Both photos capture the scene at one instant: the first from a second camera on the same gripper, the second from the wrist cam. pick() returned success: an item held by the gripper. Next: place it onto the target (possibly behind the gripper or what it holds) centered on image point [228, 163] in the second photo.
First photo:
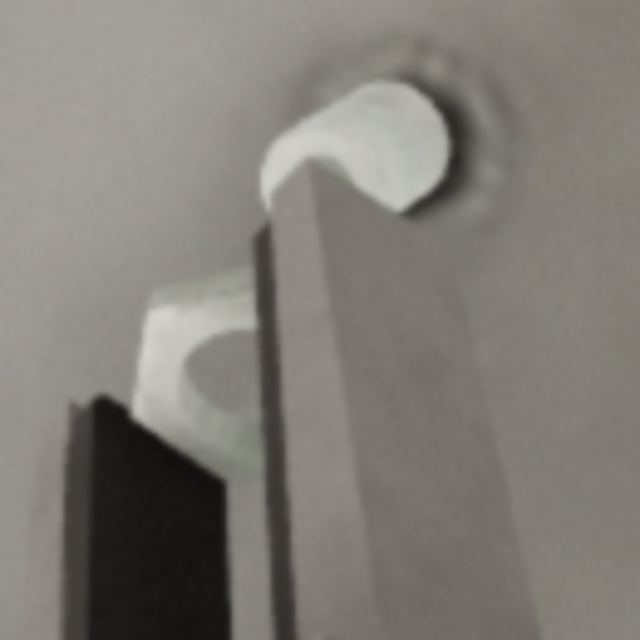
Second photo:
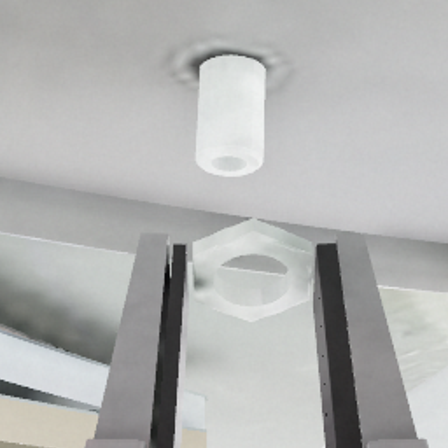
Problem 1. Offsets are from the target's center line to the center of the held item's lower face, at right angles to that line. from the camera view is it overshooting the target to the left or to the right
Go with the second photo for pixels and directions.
to the right
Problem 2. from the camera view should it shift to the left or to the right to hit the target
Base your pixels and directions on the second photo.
to the left
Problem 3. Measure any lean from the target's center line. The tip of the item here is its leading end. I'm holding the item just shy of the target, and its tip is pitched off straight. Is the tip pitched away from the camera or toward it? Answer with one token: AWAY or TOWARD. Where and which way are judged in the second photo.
AWAY
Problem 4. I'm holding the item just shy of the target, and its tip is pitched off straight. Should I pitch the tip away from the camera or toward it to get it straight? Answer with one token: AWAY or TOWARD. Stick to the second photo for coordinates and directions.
TOWARD
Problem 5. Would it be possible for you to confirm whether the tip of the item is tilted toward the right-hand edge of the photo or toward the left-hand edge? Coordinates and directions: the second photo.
It is tilted toward the left-hand edge.
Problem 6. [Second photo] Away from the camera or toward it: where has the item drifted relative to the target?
Toward it
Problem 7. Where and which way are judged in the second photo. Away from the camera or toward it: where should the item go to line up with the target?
Away from it
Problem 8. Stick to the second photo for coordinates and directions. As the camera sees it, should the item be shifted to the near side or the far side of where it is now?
the far side
